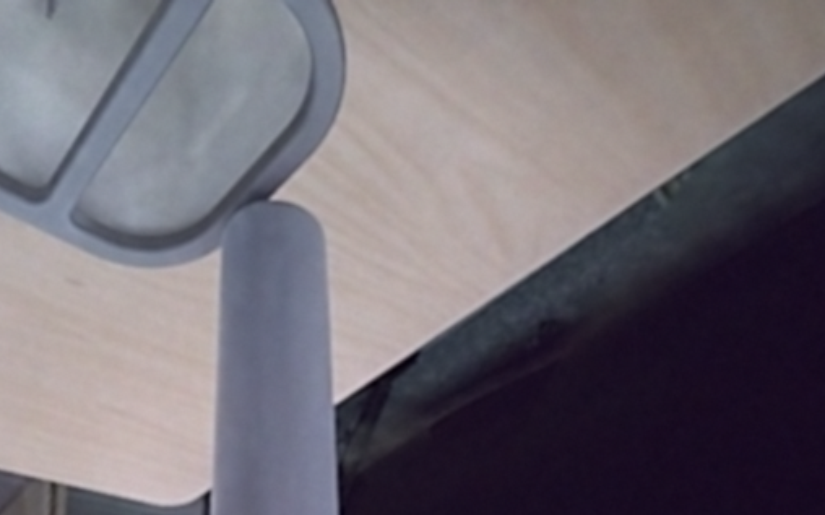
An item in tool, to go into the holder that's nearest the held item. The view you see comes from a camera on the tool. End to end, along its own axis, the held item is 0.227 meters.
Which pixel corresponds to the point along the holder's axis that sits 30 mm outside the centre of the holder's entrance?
(203, 263)

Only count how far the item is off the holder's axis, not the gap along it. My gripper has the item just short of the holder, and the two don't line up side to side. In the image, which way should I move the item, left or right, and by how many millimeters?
Left, 15.5 mm

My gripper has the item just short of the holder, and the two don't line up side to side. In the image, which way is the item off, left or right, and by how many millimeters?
Right, 15.5 mm

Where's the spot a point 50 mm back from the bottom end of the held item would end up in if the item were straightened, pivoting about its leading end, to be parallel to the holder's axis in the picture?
(294, 423)

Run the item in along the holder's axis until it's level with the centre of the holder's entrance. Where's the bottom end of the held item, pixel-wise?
(272, 222)

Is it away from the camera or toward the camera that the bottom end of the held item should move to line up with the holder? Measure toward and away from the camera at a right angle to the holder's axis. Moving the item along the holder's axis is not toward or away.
toward

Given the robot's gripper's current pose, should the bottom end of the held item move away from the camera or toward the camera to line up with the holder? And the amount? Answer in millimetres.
toward, 19.8 mm

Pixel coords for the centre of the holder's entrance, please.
(196, 153)

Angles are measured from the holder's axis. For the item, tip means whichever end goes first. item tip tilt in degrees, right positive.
5

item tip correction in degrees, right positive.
-5

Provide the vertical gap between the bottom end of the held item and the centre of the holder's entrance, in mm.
5.4 mm

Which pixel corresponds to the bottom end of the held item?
(274, 239)

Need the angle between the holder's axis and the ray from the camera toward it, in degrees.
38°
